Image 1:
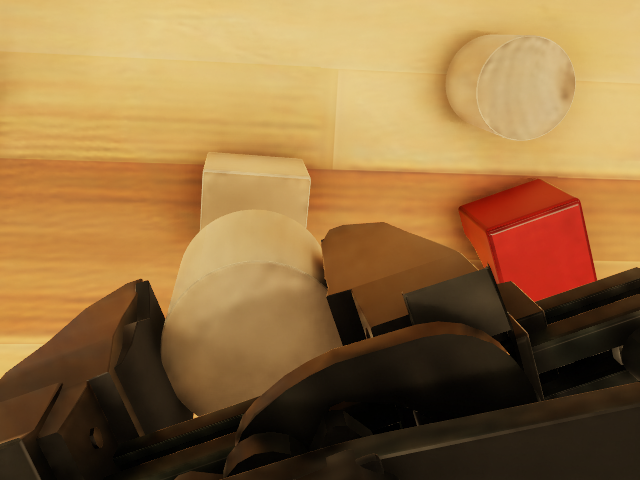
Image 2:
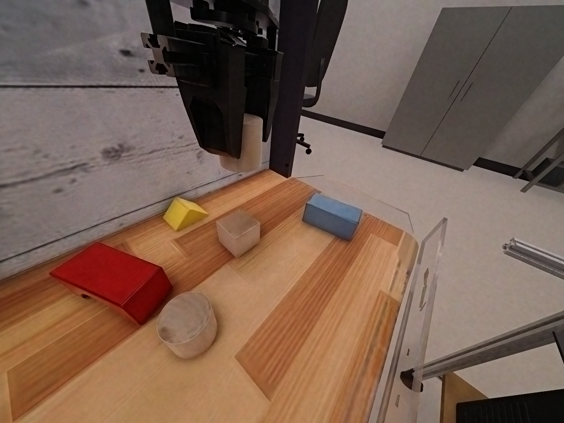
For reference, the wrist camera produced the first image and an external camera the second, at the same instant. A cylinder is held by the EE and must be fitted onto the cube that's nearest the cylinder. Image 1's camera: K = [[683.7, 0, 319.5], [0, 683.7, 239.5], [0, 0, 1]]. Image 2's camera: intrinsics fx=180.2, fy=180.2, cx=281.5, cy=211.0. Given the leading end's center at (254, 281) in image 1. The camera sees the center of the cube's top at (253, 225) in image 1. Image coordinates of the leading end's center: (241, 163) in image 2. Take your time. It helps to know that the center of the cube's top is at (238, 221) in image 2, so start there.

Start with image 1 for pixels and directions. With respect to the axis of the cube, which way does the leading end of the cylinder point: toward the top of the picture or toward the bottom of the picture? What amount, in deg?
0°
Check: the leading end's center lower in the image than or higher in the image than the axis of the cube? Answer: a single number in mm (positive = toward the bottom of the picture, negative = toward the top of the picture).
-5.8
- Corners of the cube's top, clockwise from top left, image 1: (202, 169), (312, 177), (302, 277), (197, 271)
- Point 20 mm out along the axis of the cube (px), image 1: (255, 246)
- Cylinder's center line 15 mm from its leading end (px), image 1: (255, 312)
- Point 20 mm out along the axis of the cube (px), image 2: (237, 204)
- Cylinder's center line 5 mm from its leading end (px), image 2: (240, 156)
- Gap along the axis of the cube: 60.7 mm
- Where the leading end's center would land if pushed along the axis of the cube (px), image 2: (243, 224)
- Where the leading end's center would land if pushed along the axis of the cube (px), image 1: (250, 205)
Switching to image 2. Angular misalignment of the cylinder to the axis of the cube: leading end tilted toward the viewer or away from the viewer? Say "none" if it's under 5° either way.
none
